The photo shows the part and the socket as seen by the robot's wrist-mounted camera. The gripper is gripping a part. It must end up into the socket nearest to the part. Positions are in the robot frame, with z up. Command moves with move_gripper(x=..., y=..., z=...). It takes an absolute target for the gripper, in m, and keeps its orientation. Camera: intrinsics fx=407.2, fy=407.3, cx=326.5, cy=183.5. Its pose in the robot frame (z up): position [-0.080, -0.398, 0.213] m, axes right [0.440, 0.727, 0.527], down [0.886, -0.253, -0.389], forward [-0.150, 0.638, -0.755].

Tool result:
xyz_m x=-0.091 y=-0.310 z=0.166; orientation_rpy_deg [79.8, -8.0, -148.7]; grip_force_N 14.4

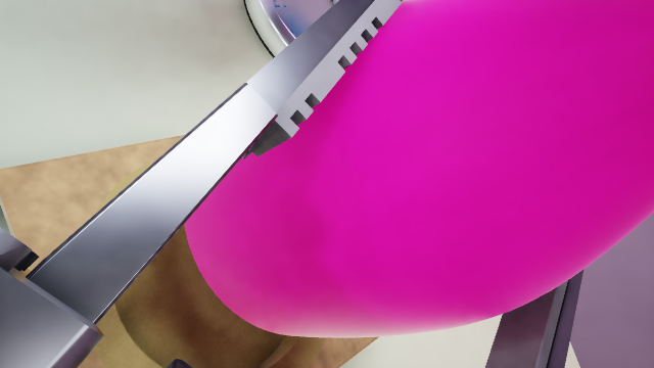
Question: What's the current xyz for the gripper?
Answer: x=-0.091 y=-0.310 z=0.166
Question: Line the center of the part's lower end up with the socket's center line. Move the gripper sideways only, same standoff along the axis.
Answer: move_gripper(x=-0.086, y=-0.325, z=0.166)
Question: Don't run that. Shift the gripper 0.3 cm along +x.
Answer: move_gripper(x=-0.088, y=-0.310, z=0.166)
